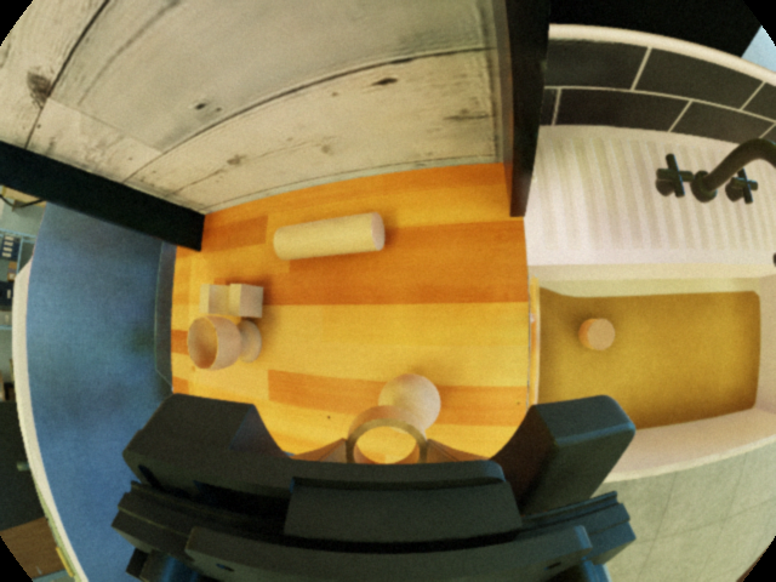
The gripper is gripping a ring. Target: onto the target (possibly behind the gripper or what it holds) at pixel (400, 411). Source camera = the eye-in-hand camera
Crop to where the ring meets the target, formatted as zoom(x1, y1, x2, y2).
zoom(330, 390, 460, 520)
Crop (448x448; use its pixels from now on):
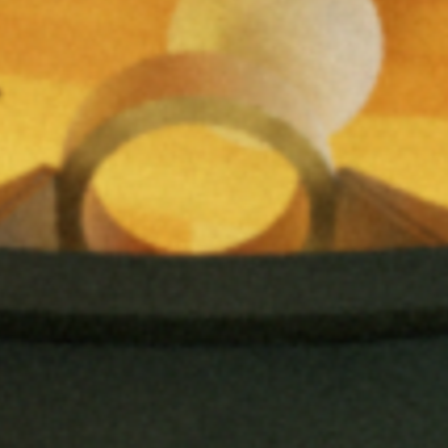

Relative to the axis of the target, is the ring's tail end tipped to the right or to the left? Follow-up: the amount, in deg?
right, 19°

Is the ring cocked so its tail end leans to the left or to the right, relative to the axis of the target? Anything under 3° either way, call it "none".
right

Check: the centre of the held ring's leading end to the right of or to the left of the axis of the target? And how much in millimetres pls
right, 0.2 mm

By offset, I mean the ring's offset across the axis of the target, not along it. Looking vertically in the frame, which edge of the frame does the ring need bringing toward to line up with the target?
The top edge

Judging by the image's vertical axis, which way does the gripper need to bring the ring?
Up

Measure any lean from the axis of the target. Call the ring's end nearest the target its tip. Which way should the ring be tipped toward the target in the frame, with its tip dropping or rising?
dropping

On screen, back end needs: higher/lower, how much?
Higher, 9°
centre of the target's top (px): (244, 73)
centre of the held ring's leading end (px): (195, 168)
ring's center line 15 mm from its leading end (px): (195, 219)
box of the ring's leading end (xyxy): [61, 50, 327, 273]
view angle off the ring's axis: 30°
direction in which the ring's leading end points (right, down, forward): [-0.01, -0.06, 1.00]
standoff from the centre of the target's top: 26.0 mm
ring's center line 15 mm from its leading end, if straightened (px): (160, 202)
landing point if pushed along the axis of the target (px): (244, 119)
